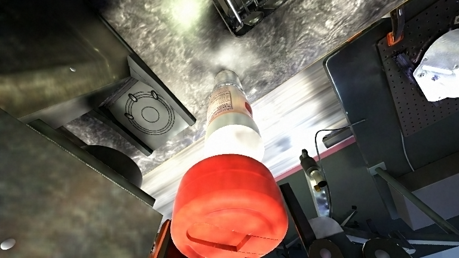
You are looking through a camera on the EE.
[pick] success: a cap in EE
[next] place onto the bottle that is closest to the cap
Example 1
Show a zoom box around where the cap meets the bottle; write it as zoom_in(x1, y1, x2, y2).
zoom_in(150, 68, 340, 258)
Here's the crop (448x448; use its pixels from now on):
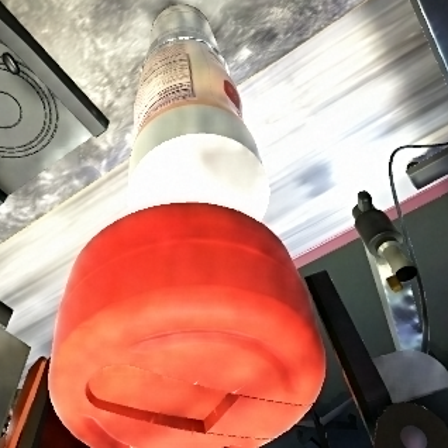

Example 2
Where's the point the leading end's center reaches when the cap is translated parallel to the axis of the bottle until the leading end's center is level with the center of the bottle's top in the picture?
(179, 192)

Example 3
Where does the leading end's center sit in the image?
(182, 295)

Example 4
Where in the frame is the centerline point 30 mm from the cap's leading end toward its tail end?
(187, 392)

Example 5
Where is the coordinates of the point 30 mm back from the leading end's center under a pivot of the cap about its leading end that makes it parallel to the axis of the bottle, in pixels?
(185, 392)

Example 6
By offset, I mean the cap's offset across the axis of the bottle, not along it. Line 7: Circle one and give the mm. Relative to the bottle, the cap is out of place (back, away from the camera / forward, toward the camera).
Forward, toward the camera, 5.0 mm

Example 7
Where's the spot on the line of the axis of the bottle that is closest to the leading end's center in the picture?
(209, 304)

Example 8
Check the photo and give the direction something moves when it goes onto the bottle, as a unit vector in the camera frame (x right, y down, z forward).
[-0.03, -0.47, 0.88]

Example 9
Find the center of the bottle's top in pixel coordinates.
(198, 200)

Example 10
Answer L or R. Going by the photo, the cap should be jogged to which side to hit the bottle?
R

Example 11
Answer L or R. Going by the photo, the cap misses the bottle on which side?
L
